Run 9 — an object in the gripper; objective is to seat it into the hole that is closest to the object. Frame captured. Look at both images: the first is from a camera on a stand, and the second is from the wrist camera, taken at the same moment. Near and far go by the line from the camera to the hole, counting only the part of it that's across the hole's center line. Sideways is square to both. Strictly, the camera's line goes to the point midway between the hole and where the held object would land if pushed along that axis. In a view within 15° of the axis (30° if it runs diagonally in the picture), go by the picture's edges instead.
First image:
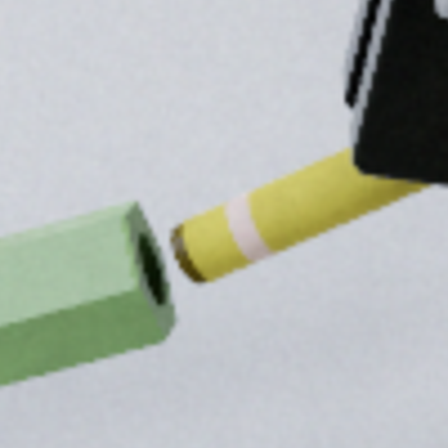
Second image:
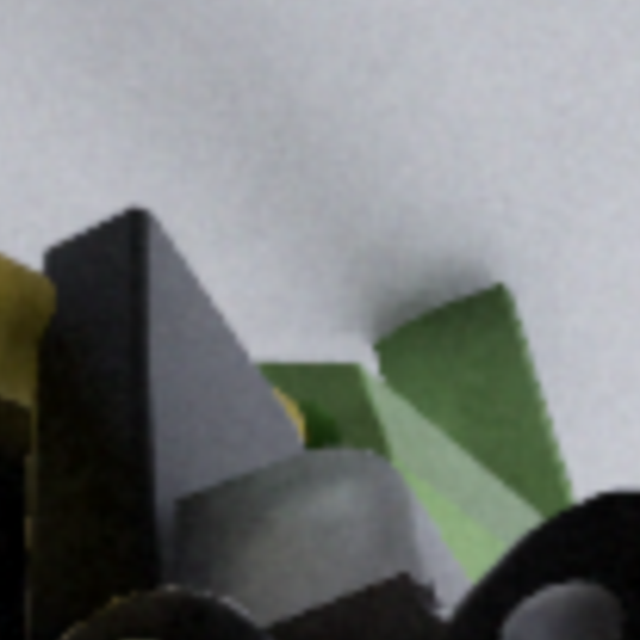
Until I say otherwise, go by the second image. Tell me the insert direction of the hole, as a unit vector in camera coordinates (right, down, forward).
[0.55, 0.32, 0.77]
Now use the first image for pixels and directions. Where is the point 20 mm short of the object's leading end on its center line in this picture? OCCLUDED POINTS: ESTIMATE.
[337, 189]
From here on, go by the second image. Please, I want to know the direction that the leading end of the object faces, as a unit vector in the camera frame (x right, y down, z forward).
[0.46, 0.15, 0.87]
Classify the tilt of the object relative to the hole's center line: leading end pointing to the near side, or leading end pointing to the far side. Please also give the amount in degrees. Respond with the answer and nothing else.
Far side, 12 deg
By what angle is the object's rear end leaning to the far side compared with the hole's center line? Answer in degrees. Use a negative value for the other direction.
-12
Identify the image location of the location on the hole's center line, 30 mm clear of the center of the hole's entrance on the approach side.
[98, 316]
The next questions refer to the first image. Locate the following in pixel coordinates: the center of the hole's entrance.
[152, 269]
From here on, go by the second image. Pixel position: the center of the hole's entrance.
[287, 452]
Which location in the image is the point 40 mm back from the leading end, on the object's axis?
[45, 348]
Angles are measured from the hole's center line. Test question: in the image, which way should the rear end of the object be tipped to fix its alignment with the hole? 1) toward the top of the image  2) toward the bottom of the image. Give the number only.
1
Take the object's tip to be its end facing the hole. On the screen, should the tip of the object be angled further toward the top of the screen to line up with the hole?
No
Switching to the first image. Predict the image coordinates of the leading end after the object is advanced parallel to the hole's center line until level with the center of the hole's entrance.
[151, 266]
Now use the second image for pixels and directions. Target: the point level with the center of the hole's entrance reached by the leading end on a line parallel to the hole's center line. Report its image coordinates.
[285, 456]
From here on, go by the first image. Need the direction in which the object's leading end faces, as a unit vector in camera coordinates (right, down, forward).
[-0.90, 0.38, 0.23]
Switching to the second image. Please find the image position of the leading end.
[262, 440]
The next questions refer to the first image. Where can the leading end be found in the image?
[185, 256]
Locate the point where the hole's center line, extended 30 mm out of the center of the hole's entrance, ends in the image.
[400, 201]
